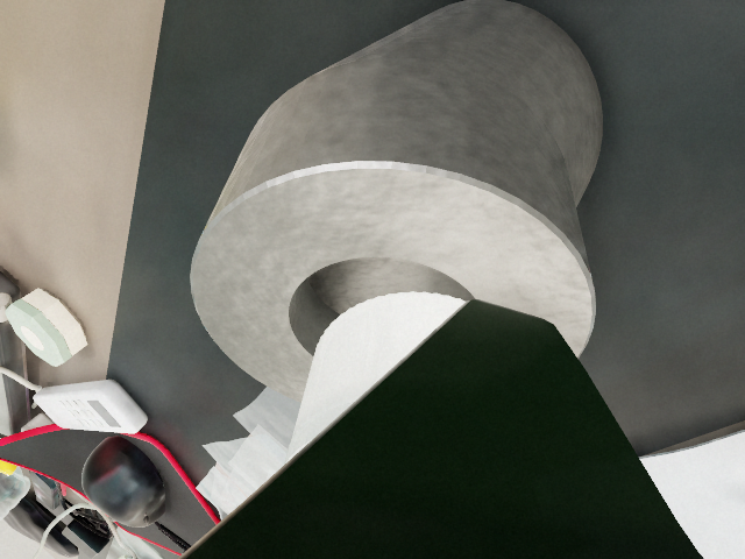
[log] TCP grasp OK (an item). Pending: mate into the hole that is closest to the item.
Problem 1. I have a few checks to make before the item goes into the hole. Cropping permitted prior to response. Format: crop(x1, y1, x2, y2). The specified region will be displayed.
crop(280, 109, 730, 559)
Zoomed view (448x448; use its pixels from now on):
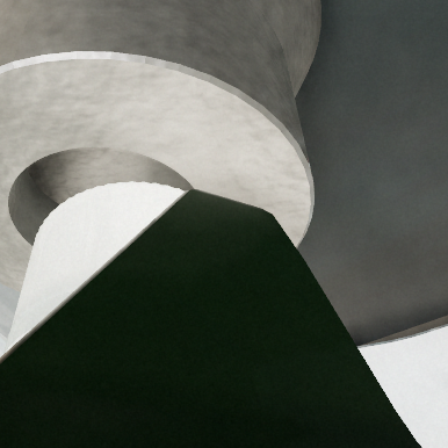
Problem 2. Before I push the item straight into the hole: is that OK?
Not yet. Swing the item's tail end 6° further from the camera, pivoting on its leading end. Move the item 5.6 mm to the left and 3.3 mm further from the camera. Then slide it straight in.
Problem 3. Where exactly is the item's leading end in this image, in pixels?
(137, 256)
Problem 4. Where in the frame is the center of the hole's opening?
(105, 219)
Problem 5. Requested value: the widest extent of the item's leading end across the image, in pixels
209 px
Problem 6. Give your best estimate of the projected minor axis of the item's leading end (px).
141 px
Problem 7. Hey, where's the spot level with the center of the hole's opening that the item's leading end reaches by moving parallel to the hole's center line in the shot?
(140, 209)
